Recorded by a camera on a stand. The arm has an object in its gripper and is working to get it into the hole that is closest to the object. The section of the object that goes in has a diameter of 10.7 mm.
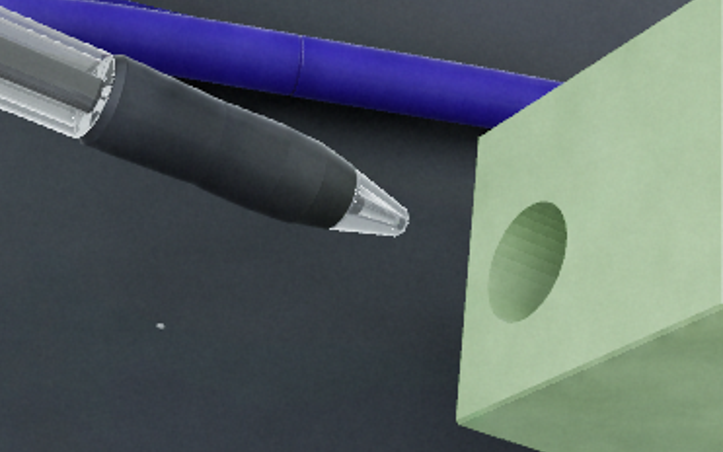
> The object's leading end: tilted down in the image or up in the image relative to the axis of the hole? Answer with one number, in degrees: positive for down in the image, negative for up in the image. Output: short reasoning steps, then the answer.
Leading end at x=401, y=223
30 mm back along its center line: x=178, y=130
If it were straight, that would be at x=176, y=134
The difference has a component of 3.8 px up in the image
At about 9.0 px/mm, that's 3.8 / 9.0 = 0.4 mm
Its rear end leans asin(0.4 / 30) = 1° that way, so its leading end points down in the image
So: 1
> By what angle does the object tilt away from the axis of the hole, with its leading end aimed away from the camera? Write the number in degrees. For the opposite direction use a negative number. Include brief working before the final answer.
If it were straight, the object would be seen about 63° from end-on
It's seen about 63° from end-on
Its rear end leans 63 - 63 = 0°
So: 0
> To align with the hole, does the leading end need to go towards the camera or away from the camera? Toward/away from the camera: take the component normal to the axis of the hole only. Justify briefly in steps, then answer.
Leading end at x=401, y=223, hole at x=526, y=261
Gap along the axis ≈ 13.6 mm
Pushed straight in, it lands at x=491, y=258
Its miss has a component of 34.0 px away from the camera
Scale that way ≈ 4.19 px/mm
Offset = 34.0 / 4.19 = 8.1 mm
So: Towards
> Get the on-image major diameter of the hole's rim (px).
128
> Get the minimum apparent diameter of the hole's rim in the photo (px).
68
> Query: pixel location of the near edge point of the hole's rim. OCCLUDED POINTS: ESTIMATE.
x=559, y=274
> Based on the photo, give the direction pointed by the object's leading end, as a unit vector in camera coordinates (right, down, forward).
[0.77, 0.33, 0.55]
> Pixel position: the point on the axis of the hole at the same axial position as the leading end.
x=435, y=225
